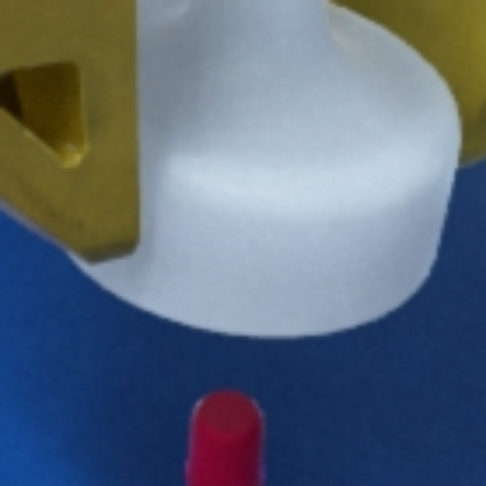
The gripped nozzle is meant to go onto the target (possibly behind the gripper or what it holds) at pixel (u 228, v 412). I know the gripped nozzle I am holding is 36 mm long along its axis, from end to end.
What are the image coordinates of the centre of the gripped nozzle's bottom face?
(247, 214)

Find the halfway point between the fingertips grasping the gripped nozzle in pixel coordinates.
(261, 198)

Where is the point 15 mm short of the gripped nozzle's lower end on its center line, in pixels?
(260, 19)

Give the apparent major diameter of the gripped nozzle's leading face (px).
394 px

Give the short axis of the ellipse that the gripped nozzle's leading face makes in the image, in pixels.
220 px

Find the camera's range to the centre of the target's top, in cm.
10.6 cm

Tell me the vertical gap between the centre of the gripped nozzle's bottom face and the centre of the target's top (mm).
20.8 mm

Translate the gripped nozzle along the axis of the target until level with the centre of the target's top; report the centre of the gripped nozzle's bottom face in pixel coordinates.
(236, 391)

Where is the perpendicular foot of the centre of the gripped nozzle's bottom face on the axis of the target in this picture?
(239, 236)

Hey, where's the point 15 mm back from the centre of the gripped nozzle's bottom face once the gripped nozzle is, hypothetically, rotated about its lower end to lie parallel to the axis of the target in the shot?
(259, 31)

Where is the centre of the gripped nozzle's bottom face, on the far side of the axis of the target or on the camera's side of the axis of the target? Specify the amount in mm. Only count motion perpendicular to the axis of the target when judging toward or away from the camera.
far side, 2.9 mm

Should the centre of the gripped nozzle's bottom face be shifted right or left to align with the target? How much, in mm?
left, 0.6 mm

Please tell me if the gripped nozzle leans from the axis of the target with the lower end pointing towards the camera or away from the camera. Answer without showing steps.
towards

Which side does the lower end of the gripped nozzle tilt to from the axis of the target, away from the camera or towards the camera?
towards
